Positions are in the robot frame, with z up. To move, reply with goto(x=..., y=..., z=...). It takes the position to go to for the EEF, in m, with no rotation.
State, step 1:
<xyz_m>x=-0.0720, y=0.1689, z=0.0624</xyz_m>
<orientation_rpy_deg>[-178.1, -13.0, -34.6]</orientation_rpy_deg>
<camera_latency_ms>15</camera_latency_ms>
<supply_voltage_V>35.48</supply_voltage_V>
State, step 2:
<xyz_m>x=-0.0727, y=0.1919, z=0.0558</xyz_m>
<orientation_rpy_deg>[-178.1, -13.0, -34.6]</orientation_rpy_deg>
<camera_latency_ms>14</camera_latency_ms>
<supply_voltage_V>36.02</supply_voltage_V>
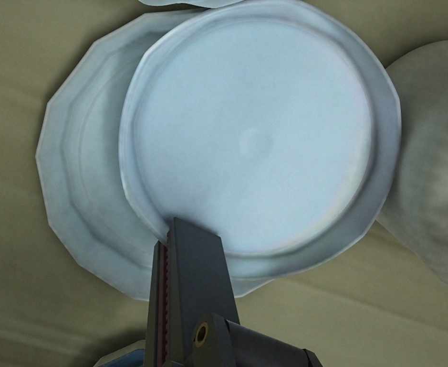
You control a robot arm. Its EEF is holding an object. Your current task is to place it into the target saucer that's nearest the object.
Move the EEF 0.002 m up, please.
goto(x=-0.0727, y=0.1919, z=0.0578)
